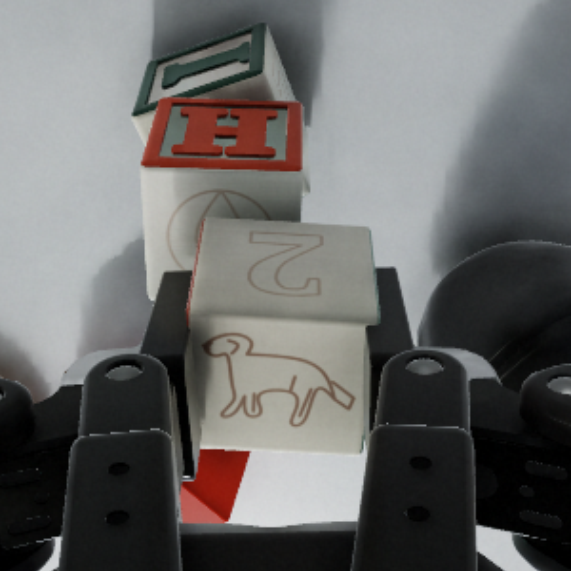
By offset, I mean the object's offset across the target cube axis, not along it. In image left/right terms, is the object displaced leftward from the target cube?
No
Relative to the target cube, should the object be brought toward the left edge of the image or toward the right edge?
It should be brought toward the left edge.
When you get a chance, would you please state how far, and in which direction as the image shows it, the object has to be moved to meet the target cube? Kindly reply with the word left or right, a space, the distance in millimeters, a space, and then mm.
left 12 mm
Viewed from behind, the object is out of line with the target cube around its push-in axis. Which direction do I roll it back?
Counterclockwise
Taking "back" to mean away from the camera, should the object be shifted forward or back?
forward
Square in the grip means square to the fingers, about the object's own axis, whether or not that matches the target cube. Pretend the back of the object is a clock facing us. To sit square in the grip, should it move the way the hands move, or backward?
It should move backward, 5.3°.
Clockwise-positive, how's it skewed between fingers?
+5.3°
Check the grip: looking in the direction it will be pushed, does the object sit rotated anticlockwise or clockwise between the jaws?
It sits rotated clockwise between the jaws.
